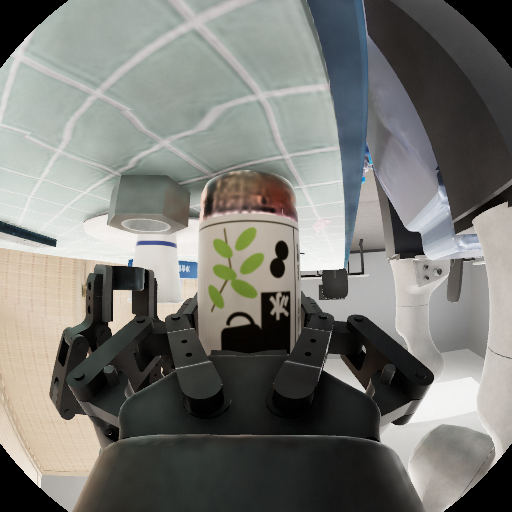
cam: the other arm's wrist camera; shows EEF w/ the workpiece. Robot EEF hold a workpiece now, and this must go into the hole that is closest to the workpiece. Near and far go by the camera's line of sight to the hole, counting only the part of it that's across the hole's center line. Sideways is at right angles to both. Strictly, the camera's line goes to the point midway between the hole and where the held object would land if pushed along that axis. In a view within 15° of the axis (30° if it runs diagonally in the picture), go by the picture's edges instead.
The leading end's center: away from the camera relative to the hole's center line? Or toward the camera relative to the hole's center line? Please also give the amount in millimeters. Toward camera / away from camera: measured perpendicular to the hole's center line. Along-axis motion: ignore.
Unclear from this view: somewhere between 18 mm away and 30 mm away. A closer look or another angle would help.
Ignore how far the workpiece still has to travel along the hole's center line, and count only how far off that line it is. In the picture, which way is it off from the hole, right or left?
left
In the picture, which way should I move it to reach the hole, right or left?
right
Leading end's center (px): (124, 267)
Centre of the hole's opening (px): (145, 226)
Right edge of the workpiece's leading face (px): (144, 268)
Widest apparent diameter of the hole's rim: 44 px
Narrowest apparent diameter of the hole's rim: 12 px
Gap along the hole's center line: 27 mm
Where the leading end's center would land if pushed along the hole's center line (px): (127, 231)
